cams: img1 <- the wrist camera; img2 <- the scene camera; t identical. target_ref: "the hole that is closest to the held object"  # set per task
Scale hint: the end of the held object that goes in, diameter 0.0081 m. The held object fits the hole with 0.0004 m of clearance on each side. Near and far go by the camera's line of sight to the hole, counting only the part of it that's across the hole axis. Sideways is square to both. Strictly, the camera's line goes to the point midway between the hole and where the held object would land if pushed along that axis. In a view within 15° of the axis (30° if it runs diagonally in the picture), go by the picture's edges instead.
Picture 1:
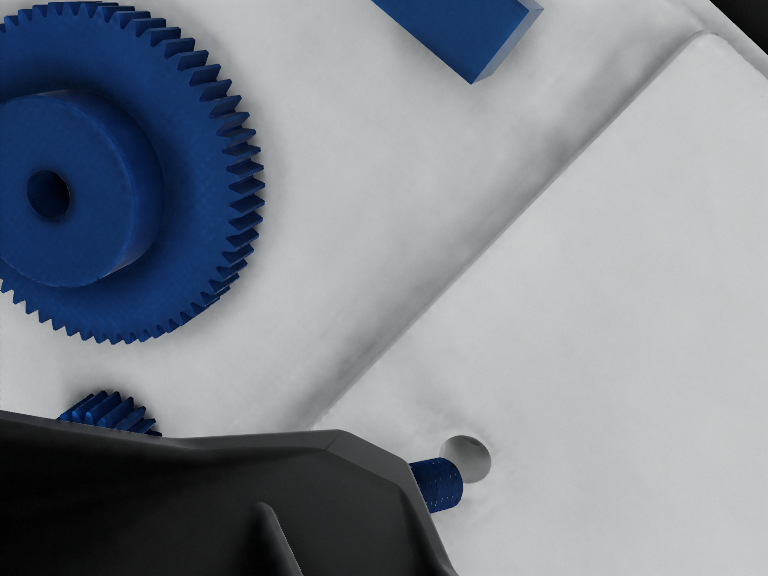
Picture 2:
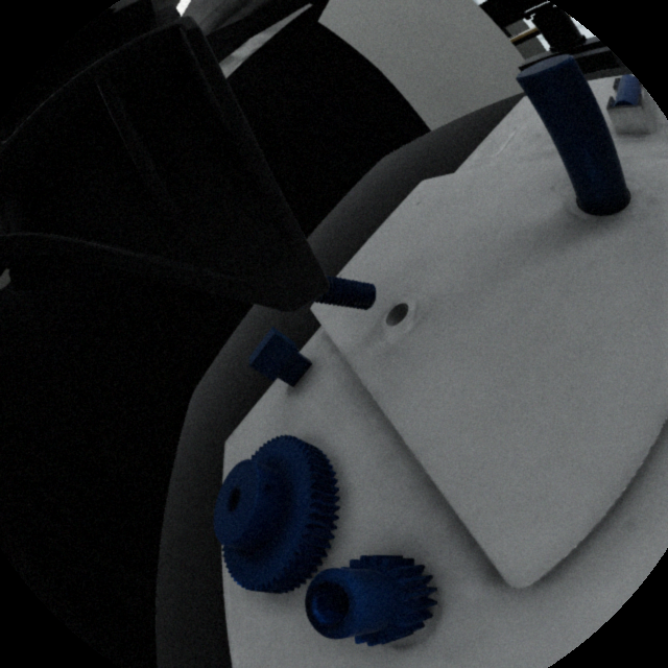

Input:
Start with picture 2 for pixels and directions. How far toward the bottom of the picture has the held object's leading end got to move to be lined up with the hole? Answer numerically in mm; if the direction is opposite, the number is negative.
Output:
-2.0

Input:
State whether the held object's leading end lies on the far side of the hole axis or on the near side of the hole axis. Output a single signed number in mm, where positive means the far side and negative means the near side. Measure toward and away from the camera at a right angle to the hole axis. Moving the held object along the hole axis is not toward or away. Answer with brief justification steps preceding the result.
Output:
Picture 2: leading end at (369, 297), hole at (396, 314)
Picture 1: leading end at (442, 483), hole at (464, 459)
Let g be the gap along the axis, d the offset away from picture 2's camera, and s the offset downward in picture 2
s ≈ 2.0 mm
In picture 2 it looks 9.5 mm out along the axis: 0.85 g + 0.53 d - 0.01 s = 9.5
In picture 1 it looks 4.7 mm out along the axis: 0.51 g - 0.76 d - 0.4 s = 4.7
Solving: g = 11.1 mm, d = 0.2 mm
Answer: 0.2

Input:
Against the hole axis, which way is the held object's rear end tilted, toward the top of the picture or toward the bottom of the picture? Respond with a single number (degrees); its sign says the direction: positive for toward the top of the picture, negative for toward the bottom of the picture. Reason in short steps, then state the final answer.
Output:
Leading end at (369, 297)
10 mm back along its center line: (339, 291)
If it were straight, that would be at (346, 275)
The difference has a component of 16.6 px toward the bottom of the picture
At about 3.49 px/mm, that's 16.6 / 3.49 = 4.8 mm
Its rear end leans asin(4.8 / 10) = 29° that way, so its leading end points toward the top of the picture
Answer: -29

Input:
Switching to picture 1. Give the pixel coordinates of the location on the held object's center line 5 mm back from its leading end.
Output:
(423, 487)

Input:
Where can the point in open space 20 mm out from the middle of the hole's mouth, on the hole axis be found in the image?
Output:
(436, 523)

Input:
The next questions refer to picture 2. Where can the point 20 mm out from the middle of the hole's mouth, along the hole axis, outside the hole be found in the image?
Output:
(353, 273)

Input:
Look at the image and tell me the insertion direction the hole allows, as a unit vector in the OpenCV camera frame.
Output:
[0.72, 0.56, 0.42]

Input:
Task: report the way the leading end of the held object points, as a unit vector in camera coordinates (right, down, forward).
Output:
[0.92, 0.09, 0.39]

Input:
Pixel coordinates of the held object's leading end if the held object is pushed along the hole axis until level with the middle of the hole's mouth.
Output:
(392, 318)

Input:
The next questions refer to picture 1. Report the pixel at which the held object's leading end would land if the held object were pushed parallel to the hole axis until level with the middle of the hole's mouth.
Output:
(457, 450)

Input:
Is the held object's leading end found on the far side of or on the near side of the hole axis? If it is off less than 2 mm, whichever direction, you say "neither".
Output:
neither

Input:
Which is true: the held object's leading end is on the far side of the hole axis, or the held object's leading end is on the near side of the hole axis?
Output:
Near side
